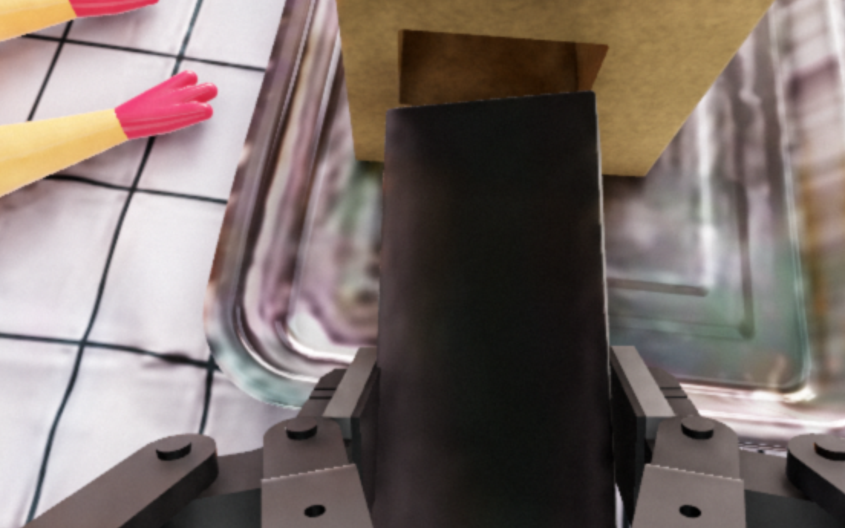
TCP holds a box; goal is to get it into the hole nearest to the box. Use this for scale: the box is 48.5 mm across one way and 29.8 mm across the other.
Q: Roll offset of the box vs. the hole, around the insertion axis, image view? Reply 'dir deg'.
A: ccw 17

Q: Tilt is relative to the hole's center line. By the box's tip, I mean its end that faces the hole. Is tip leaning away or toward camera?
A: toward

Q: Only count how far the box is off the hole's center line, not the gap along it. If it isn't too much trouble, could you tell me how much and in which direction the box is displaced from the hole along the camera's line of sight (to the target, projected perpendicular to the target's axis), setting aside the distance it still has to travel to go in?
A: 1.8 mm away from the camera

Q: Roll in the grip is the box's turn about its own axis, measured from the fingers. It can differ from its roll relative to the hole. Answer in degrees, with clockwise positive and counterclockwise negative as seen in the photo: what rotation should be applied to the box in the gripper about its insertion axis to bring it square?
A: +10°

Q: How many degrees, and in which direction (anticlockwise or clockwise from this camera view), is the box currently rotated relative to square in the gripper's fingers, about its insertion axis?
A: 10°, anticlockwise
